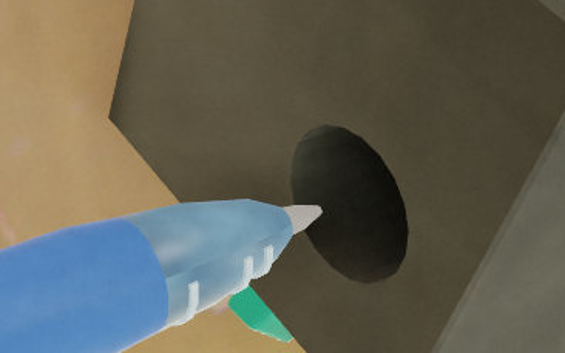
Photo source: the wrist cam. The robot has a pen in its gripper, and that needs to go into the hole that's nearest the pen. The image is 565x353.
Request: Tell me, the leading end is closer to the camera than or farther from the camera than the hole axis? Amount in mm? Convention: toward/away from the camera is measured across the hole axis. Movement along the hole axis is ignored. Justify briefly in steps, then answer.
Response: Leading end at (319, 210), hole at (346, 205)
Gap along the axis ≈ 8.5 mm
Pushed straight in, it lands at (396, 182)
Its miss has a component of 55.4 px closer to the camera
Scale that way ≈ 6.92 px/mm
Offset = 55.4 / 6.92 = 8.0 mm
Answer: Closer, 8.0 mm
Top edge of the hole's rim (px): (313, 127)
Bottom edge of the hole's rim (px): (379, 283)
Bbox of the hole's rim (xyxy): [291, 126, 407, 283]
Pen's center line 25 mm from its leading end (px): (71, 297)
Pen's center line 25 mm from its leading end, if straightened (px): (73, 297)
